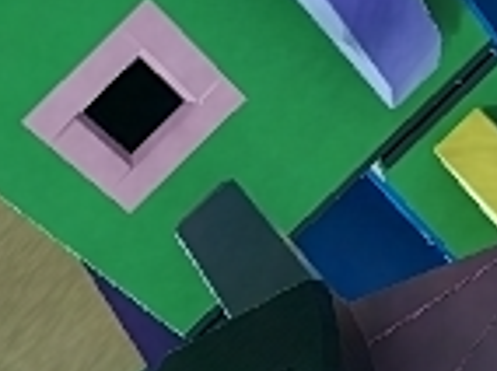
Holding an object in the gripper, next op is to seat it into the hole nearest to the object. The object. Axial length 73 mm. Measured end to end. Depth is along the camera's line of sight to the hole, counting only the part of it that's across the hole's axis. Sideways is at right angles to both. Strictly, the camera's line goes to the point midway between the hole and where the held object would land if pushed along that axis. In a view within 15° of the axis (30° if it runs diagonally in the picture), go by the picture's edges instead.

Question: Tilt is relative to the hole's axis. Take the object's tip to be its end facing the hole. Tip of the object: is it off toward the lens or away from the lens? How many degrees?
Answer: Away from the lens, 14°
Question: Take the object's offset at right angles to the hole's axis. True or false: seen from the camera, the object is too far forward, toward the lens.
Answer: False
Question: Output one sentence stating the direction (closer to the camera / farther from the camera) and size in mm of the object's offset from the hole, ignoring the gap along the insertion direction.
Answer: The object is 3 mm farther from the camera.
